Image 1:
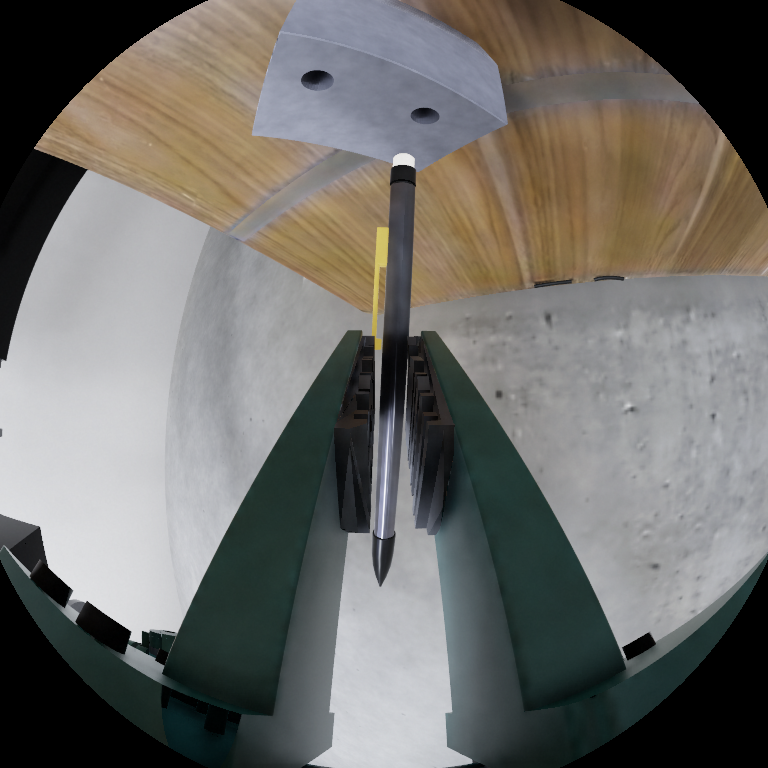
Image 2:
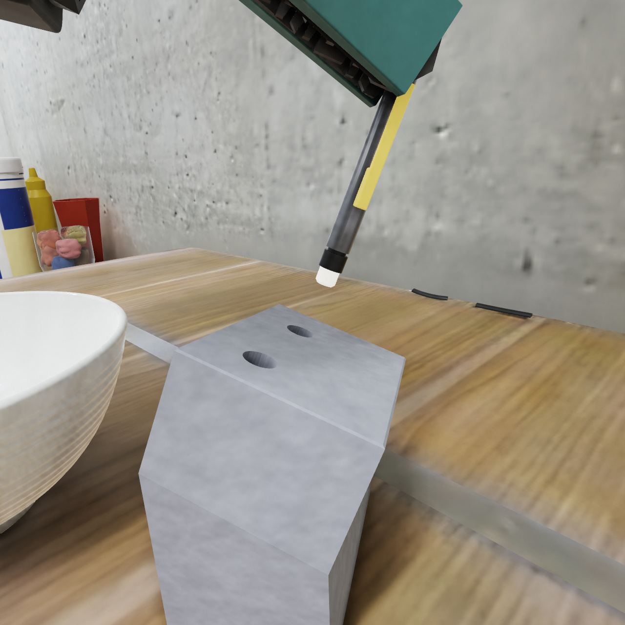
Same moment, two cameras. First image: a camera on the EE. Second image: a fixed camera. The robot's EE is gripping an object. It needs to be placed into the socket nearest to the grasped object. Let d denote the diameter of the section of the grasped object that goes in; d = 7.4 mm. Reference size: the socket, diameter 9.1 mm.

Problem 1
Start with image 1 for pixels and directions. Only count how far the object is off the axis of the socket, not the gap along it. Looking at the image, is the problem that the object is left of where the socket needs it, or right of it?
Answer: It's left of it.
